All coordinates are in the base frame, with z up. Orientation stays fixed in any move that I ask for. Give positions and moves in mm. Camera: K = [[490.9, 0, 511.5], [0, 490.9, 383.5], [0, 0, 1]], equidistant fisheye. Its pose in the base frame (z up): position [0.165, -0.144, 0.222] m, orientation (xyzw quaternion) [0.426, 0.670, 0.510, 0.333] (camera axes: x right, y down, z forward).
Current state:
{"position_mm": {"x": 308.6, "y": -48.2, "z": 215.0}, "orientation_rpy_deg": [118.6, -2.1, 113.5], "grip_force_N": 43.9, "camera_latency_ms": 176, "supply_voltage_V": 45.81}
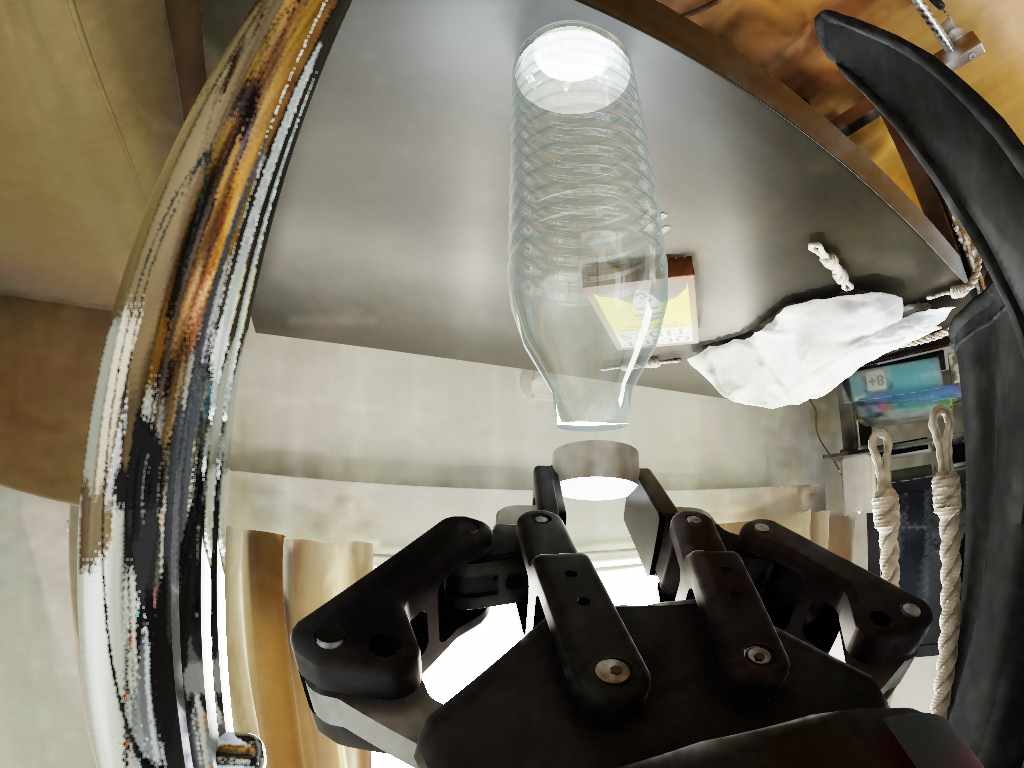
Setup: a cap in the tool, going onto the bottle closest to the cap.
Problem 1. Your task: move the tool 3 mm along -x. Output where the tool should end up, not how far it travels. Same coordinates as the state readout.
{"x": 305.6, "y": -48.2, "z": 215.0}
